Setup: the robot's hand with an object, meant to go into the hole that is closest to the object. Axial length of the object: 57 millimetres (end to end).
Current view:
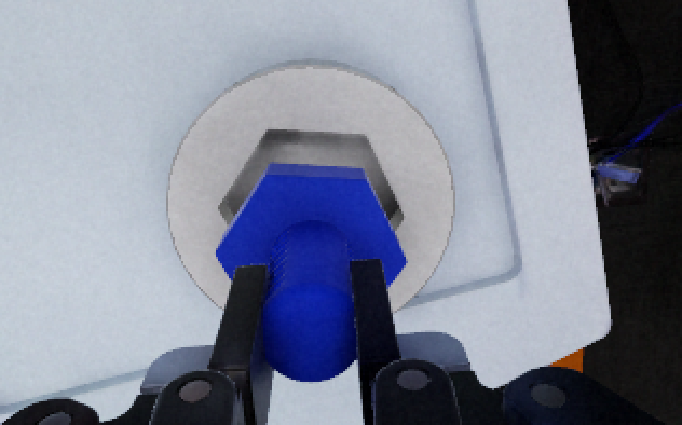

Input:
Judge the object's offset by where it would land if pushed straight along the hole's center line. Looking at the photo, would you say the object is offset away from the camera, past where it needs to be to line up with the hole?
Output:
Yes
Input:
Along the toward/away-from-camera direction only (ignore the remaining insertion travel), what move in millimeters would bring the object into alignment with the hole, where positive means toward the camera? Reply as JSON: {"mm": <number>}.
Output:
{"mm": 4.5}
